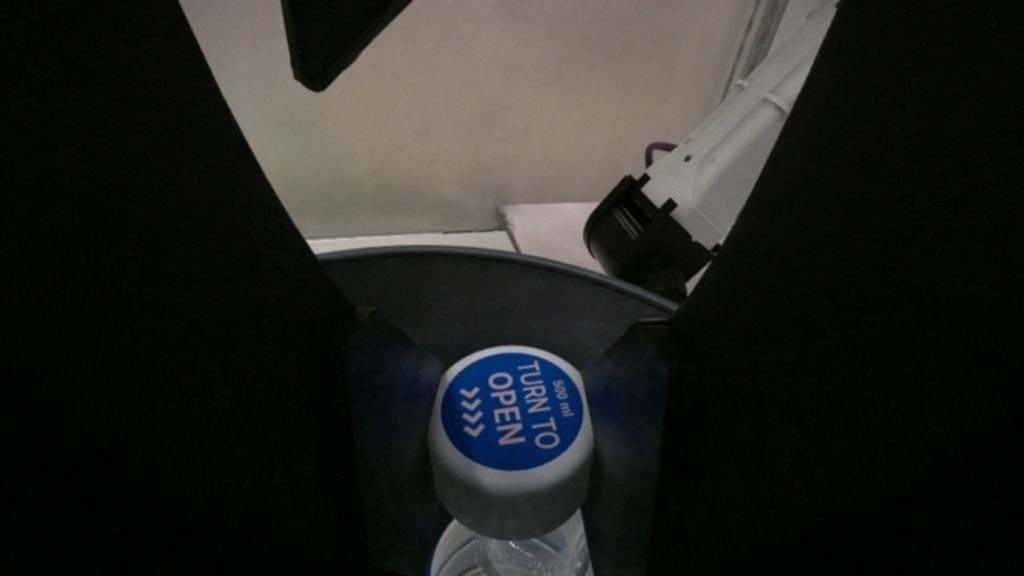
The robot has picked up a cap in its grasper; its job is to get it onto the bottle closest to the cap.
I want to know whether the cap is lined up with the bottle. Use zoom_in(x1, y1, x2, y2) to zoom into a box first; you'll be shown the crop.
zoom_in(360, 266, 670, 576)
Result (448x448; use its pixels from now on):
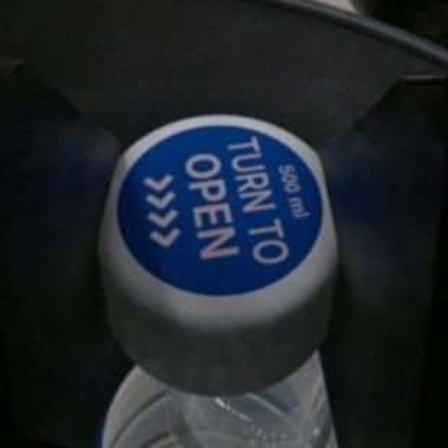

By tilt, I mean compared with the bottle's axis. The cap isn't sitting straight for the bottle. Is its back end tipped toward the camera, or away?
Toward

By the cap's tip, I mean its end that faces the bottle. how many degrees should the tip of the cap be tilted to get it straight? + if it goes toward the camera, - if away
+2°

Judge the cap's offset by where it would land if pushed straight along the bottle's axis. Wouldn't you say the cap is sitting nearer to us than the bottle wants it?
Yes

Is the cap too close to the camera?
Yes.

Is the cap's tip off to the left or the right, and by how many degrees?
The right, 5°
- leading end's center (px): (220, 276)
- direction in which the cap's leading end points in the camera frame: [0.00, 0.78, 0.63]
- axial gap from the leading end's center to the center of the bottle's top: 33.7 mm
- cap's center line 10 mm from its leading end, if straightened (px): (227, 232)
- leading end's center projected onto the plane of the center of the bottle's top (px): (201, 388)
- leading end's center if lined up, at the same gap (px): (295, 234)
